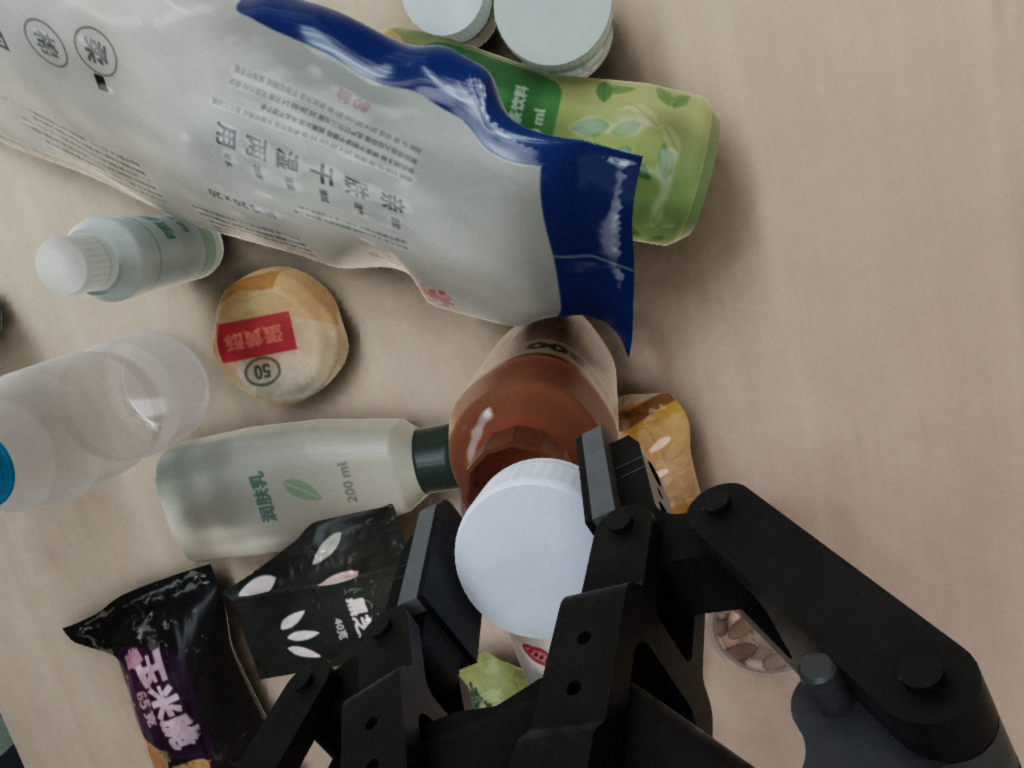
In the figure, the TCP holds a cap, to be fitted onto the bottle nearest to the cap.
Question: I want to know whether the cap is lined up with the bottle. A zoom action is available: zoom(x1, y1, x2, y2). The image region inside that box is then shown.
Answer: zoom(380, 350, 720, 690)
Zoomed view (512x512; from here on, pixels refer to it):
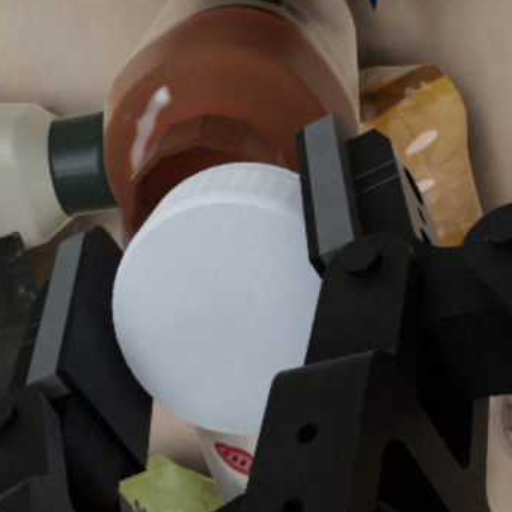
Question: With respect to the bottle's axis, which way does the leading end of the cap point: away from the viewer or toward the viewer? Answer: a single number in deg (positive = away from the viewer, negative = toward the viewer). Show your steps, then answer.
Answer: Leading end at (252, 271)
20 mm back along its center line: (233, 318)
If it were straight, that would be at (242, 329)
The difference has a component of 7.8 px toward the viewer
At about 5.98 px/mm, that's 7.8 / 5.98 = 1.3 mm
Its back end leans asin(1.3 / 20) = 4° that way, so its leading end points away from the viewer
So: 4
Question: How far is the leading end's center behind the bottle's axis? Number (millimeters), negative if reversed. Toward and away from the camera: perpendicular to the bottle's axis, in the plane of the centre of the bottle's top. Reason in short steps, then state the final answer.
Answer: Leading end at (252, 271), bottle at (204, 218)
Gap along the axis ≈ 35.8 mm
Pushed straight on, it lands at (267, 193)
Its miss has a component of 40.4 px toward the viewer
Scale that way ≈ 4.69 px/mm
Offset = 40.4 / 4.69 = 8.6 mm
So: -8.6
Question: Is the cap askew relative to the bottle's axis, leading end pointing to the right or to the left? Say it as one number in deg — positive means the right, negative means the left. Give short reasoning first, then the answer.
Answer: Leading end at (252, 271)
20 mm back along its center line: (233, 318)
If it were straight, that would be at (242, 329)
The difference has a component of 11.1 px to the left
At about 6.65 px/mm, that's 11.1 / 6.65 = 1.7 mm
Its back end leans asin(1.7 / 20) = 5° that way, so its leading end points to the right
So: 5
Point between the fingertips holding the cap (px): (224, 238)
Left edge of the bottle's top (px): (124, 197)
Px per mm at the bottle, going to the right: 5.0
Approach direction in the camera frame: [0.13, -0.25, 0.96]
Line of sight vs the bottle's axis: 24 deg
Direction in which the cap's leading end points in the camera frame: [0.19, -0.17, 0.97]
